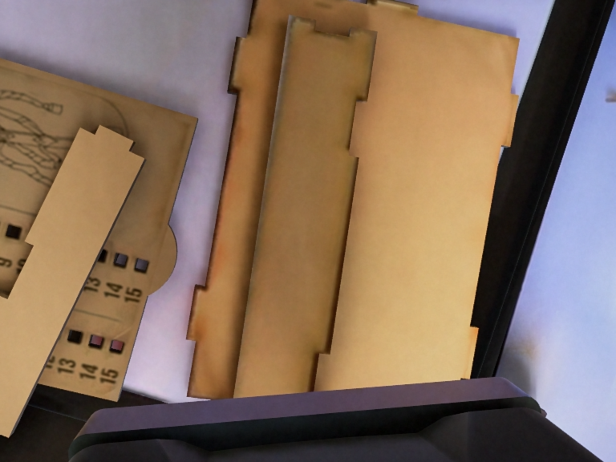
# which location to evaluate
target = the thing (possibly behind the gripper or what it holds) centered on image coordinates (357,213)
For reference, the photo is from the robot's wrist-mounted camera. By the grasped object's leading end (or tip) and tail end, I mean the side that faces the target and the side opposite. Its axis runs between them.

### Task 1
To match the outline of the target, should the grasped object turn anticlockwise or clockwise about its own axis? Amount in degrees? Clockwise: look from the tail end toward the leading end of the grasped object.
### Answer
1° clockwise
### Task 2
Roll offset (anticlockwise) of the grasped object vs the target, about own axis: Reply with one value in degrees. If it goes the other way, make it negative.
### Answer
1
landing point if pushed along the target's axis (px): (294, 254)
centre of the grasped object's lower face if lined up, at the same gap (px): (359, 213)
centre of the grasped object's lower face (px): (295, 255)
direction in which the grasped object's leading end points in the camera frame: [-0.09, -0.02, 1.00]
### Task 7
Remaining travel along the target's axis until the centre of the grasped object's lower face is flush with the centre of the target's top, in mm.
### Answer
Hard to tell when looking along the axis: probably 0 to 12 mm. A side view would help.
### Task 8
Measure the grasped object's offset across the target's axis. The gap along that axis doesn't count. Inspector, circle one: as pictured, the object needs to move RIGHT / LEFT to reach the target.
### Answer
Right
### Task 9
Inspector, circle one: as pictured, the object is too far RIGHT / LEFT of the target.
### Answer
Left
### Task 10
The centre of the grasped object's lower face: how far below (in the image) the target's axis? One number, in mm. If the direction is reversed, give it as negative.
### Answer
12
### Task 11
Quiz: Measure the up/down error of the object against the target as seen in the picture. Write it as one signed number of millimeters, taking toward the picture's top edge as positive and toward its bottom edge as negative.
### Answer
-12 mm
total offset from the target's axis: 22 mm
